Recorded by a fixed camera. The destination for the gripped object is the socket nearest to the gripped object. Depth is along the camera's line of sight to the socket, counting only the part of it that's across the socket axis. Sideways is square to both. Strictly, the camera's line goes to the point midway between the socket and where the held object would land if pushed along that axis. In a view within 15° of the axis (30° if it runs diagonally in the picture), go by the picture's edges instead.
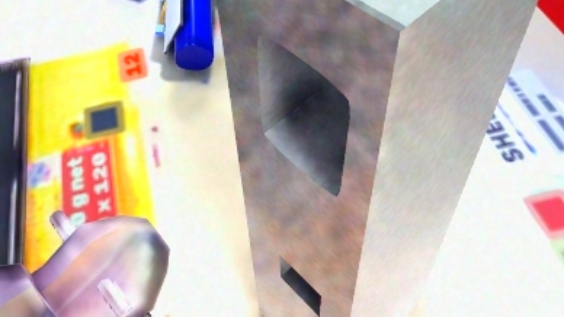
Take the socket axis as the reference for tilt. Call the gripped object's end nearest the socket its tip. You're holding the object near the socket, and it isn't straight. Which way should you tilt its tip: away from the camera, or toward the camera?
away
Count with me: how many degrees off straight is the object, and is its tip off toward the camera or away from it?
6.5 degrees, toward the camera.
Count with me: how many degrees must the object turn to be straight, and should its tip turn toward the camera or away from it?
6.5 degrees, away from the camera.
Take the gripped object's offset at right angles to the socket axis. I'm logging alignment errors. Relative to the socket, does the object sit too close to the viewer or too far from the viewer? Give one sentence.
It sits too far from the viewer.
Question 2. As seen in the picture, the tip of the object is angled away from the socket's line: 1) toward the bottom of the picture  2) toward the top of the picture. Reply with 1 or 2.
2
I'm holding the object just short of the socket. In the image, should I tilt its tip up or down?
Down
